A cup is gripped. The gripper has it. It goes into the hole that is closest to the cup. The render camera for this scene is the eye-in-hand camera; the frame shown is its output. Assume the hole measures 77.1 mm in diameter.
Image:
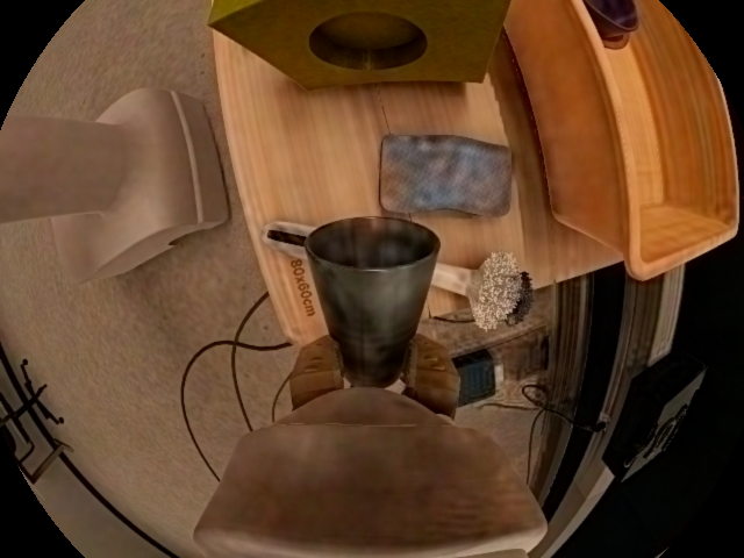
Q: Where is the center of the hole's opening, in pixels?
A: (368, 45)
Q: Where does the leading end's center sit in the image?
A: (372, 236)
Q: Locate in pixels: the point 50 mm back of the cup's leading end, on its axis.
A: (372, 310)
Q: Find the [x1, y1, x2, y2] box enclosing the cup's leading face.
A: [304, 216, 440, 269]
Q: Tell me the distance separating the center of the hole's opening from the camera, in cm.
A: 19.9 cm
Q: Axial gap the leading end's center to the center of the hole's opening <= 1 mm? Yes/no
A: no
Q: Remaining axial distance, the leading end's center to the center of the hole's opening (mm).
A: 126.1 mm
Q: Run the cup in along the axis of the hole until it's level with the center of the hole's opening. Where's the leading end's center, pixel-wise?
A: (375, 31)
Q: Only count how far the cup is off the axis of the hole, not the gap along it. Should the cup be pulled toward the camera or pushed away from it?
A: pushed
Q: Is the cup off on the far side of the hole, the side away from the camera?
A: No
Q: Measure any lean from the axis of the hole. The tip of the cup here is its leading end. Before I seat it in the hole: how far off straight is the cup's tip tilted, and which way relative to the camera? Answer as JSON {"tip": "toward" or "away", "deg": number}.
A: {"tip": "toward", "deg": 14}
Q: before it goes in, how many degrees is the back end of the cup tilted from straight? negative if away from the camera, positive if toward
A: -14°
